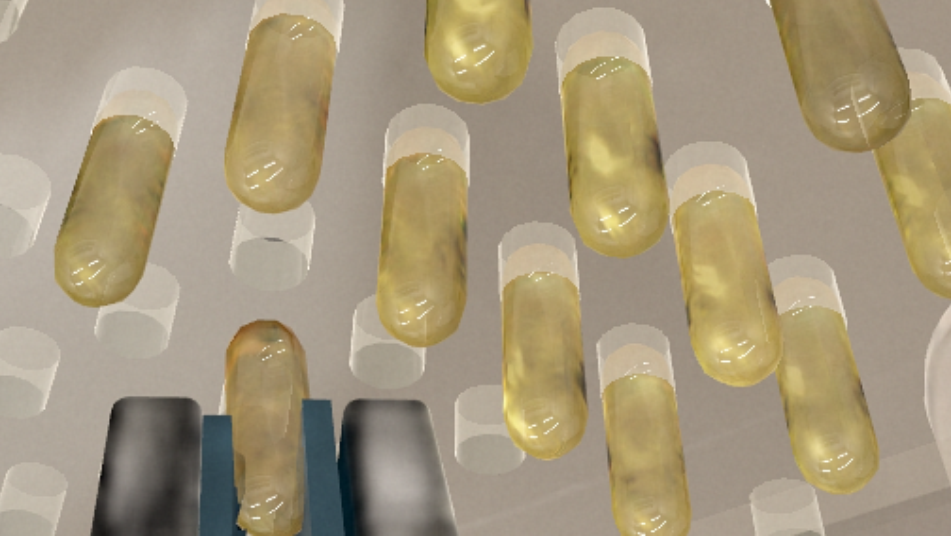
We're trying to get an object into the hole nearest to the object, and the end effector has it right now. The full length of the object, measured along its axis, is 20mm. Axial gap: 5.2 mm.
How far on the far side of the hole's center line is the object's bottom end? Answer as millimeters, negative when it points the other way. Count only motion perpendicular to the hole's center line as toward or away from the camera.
+2.0

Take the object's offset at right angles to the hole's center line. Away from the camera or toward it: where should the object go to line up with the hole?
Toward it
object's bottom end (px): (263, 333)
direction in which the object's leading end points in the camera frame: [-0.11, -0.52, 0.85]
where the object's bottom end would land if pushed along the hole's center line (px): (271, 282)

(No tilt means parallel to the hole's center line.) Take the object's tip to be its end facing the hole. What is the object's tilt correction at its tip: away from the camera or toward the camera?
The tip needs 11.5° toward the camera.

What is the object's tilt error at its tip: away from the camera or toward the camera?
The tip is off by 11.5° away from the camera.
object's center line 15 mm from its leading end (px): (272, 478)

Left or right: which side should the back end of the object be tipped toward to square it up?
Left

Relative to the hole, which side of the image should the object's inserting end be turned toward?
Right
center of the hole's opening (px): (269, 264)
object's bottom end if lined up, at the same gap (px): (261, 315)
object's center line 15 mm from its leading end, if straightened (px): (237, 503)
